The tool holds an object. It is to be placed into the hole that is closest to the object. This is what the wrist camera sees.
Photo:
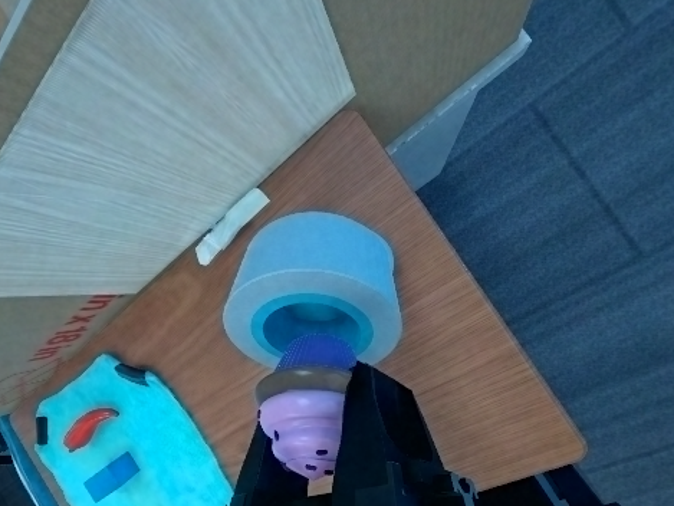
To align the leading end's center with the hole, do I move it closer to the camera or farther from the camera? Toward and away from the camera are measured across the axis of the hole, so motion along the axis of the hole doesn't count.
Farther
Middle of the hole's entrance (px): [312, 335]
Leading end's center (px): [320, 351]
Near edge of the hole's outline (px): [313, 302]
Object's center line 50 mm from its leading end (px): [313, 478]
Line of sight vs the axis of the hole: 55 deg
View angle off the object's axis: 58 deg
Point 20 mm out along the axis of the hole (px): [309, 369]
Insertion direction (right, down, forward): [0.05, -0.71, 0.70]
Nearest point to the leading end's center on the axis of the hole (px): [309, 362]
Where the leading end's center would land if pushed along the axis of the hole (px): [322, 324]
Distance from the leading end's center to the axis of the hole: 11.6 mm
